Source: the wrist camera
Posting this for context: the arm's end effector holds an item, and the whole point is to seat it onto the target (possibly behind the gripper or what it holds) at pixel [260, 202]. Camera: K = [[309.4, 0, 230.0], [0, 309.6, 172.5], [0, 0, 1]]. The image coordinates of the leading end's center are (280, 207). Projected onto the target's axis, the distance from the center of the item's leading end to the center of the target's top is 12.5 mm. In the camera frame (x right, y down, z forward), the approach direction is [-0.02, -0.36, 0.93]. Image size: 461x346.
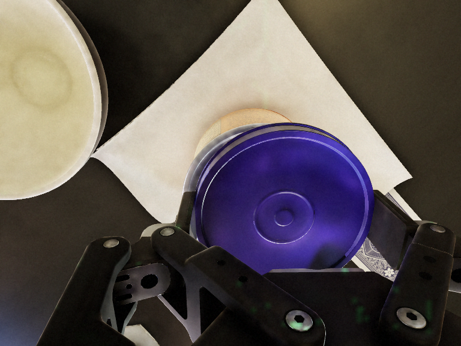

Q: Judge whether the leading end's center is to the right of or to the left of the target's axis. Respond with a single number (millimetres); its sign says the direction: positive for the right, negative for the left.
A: 8.8
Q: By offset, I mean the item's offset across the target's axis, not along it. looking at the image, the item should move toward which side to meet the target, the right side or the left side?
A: the left side
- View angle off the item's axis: 29 degrees
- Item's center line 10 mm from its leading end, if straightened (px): (283, 216)
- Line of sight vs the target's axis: 27 degrees
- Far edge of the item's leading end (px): (300, 273)
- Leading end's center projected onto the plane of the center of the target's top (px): (276, 196)
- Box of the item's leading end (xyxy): [194, 122, 365, 276]
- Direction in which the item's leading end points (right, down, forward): [-0.03, -0.36, 0.93]
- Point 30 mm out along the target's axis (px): (268, 231)
